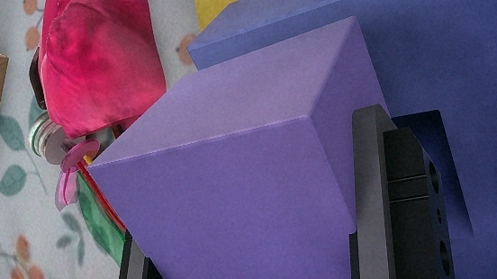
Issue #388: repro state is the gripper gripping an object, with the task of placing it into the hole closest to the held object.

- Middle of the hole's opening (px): (374,187)
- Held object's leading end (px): (295,130)
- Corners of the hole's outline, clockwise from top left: (277,138), (438,108), (477,239), (328,244)
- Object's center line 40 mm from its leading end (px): (250,218)
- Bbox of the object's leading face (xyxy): [182, 13, 417, 213]
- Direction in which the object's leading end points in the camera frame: [0.38, -0.54, 0.75]
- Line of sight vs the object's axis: 33°
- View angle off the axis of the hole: 41°
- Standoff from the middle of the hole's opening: 2.4 cm
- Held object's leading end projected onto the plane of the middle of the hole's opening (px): (317,88)
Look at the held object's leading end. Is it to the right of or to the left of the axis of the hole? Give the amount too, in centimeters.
Left, 2.8 cm
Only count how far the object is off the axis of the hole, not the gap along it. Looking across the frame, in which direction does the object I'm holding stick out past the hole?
To the left.
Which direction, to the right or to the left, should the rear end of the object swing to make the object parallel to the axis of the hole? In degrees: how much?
Left, 1°
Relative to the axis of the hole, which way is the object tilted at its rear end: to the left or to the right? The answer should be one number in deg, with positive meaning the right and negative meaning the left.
1
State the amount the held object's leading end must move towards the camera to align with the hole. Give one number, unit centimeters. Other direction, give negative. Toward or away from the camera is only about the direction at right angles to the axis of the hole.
-3.1
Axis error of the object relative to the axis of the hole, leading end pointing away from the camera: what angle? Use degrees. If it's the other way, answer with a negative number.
5
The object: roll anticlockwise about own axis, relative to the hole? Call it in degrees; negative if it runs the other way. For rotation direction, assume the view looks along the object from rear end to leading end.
1
